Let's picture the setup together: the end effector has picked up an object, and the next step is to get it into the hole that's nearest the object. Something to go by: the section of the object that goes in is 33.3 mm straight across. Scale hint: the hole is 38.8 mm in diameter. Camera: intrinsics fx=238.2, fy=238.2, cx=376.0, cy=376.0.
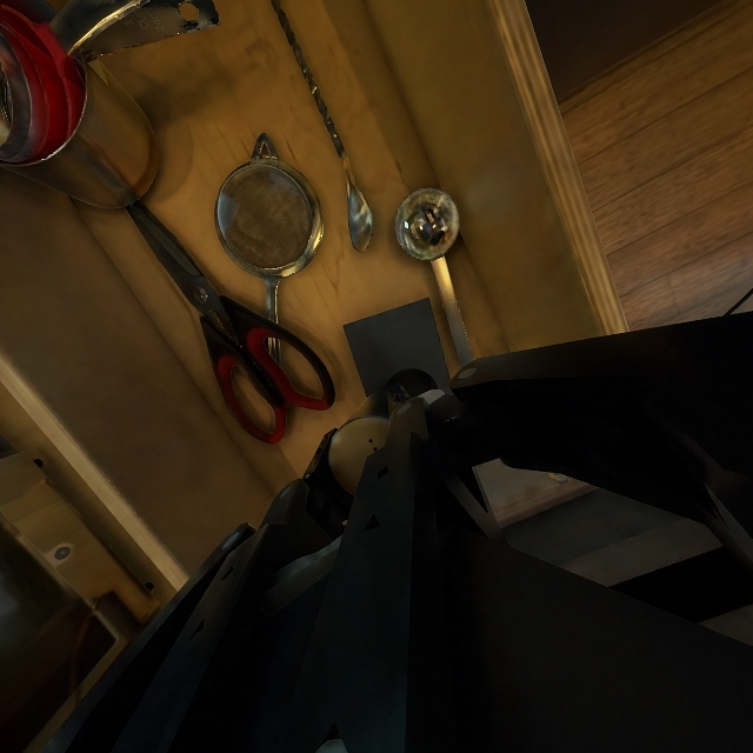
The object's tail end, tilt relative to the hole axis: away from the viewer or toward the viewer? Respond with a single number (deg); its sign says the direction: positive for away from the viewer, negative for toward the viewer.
-7
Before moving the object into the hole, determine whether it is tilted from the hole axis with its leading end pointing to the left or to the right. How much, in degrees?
Right, 4°
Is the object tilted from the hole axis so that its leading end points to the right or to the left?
Right
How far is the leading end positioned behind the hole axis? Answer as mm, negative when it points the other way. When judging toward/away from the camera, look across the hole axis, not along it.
4
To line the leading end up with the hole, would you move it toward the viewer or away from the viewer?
Toward
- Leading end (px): (389, 408)
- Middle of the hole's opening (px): (410, 395)
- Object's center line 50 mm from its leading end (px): (382, 432)
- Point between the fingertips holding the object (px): (374, 424)
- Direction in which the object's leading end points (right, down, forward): [0.12, -0.09, 0.99]
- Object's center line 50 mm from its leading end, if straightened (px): (392, 442)
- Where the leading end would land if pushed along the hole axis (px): (388, 406)
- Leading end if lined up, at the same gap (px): (411, 397)
